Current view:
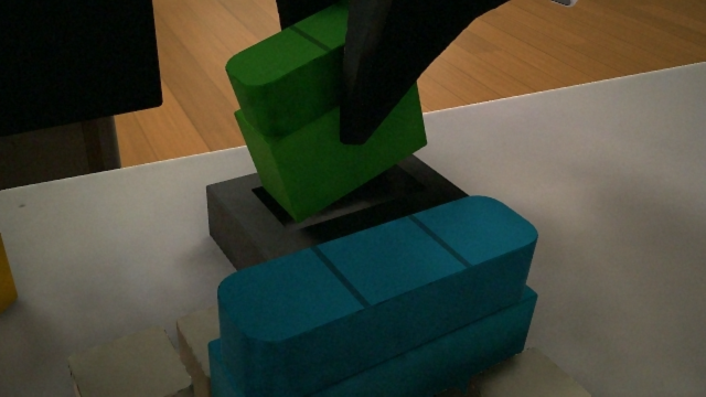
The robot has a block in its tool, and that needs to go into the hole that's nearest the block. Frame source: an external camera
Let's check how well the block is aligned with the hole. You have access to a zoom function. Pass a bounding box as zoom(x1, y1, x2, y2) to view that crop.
zoom(190, 0, 540, 350)
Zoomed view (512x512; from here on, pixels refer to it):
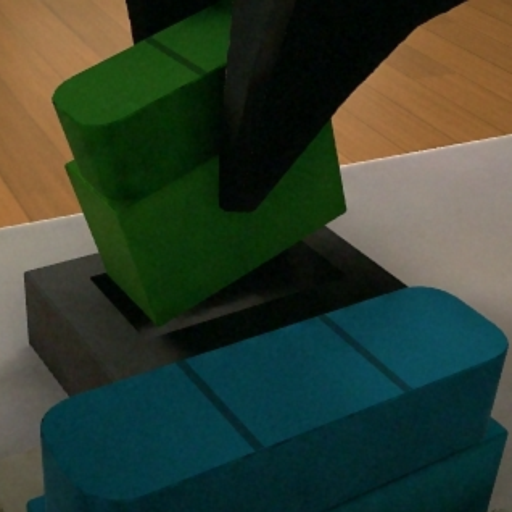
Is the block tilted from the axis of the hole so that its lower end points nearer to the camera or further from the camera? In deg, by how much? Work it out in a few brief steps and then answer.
If it were straight, the block would be seen about 60° from end-on
It's seen about 51° from end-on
Its rear end leans 60 - 51 = 9° nearer to the camera, so its lower end points further from the camera
Final answer: 9 degrees further
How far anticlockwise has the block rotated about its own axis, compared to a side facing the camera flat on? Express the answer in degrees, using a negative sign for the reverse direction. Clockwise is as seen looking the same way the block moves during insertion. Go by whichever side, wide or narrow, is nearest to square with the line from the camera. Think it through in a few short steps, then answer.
Across its lower end, its midline runs from (132, 300) to (316, 189)
Square to the camera, that would run from (118, 273) to (335, 212)
So it's rolled about 23° anticlockwise
Final answer: 23
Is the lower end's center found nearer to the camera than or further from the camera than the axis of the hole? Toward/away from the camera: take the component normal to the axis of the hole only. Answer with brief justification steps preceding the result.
Lower end at (227, 243), hole at (220, 276)
Gap along the axis ≈ 12.3 mm
Pushed straight in, it lands at (224, 280)
Its miss has a component of 3.8 px nearer to the camera
Scale that way ≈ 1.91 px/mm
Offset = 3.8 / 1.91 = 2.0 mm
Final answer: Nearer
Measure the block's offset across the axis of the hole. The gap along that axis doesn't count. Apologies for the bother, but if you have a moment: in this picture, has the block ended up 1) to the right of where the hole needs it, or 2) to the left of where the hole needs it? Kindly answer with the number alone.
1
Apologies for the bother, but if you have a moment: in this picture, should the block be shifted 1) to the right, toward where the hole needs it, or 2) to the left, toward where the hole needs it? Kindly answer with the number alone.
2
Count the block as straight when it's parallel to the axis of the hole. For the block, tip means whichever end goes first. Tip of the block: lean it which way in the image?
Left
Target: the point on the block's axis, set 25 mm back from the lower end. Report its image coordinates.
(206, 169)
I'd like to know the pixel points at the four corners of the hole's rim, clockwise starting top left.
(88, 277), (281, 225), (348, 276), (145, 339)
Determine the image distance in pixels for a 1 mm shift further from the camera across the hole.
1.9
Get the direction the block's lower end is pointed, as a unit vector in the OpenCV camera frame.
[0.21, 0.72, 0.66]
